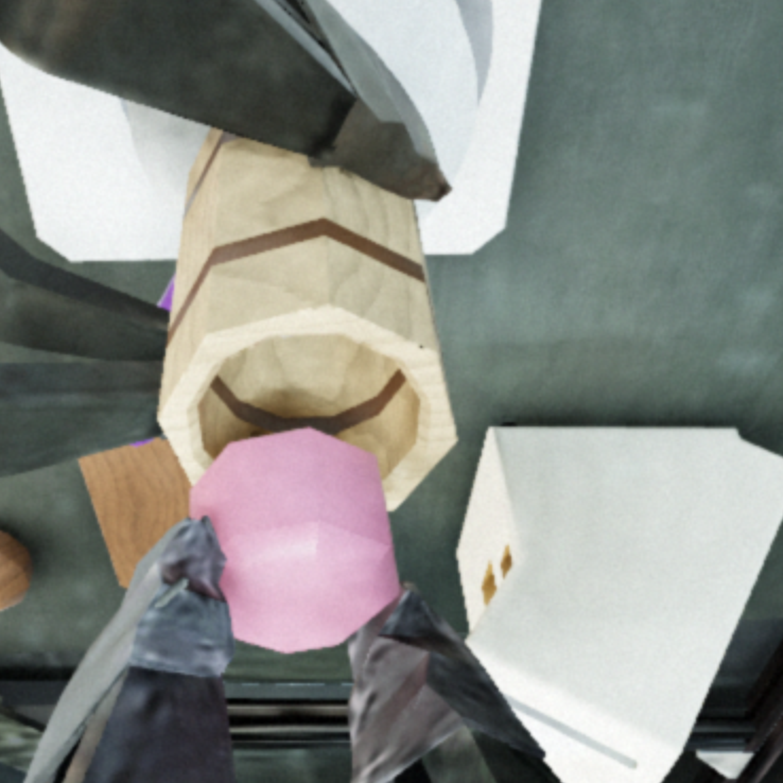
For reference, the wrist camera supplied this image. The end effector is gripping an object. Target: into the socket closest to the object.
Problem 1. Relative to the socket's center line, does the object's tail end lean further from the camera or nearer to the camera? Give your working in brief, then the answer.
Leading end at (288, 474)
20 mm back along its center line: (297, 584)
If it were straight, that would be at (287, 579)
The difference has a component of 5.9 px further from the camera
At about 4.61 px/mm, that's 5.9 / 4.61 = 1.3 mm
Its tail end leans asin(1.3 / 20) = 4° that way, so its leading end points nearer to the camera
So: further

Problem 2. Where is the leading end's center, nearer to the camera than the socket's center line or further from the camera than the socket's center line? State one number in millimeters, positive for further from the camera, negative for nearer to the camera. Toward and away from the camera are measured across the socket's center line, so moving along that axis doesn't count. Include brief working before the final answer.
Leading end at (288, 474), socket at (310, 429)
Gap along the axis ≈ 5.9 mm
Pushed straight in, it lands at (288, 446)
Its miss has a component of 16.7 px further from the camera
Scale that way ≈ 4.85 px/mm
Offset = 16.7 / 4.85 = 3.4 mm
So: 3.4

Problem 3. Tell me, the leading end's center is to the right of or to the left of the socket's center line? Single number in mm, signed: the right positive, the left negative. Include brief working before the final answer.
Leading end at (288, 474), socket at (310, 429)
Gap along the axis ≈ 5.9 mm
Pushed straight in, it lands at (288, 446)
Its miss has a component of 22.1 px to the left
Scale that way ≈ 6.6 px/mm
Offset = 22.1 / 6.6 = 3.3 mm
So: -3.3

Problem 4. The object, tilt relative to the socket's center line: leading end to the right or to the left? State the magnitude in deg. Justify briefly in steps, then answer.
Leading end at (288, 474)
20 mm back along its center line: (297, 584)
If it were straight, that would be at (287, 579)
The difference has a component of 8.9 px to the right
At about 7.38 px/mm, that's 8.9 / 7.38 = 1.2 mm
Its tail end leans asin(1.2 / 20) = 3° that way, so its leading end points to the left
So: left, 3 deg

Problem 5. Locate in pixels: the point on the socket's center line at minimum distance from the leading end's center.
(310, 457)
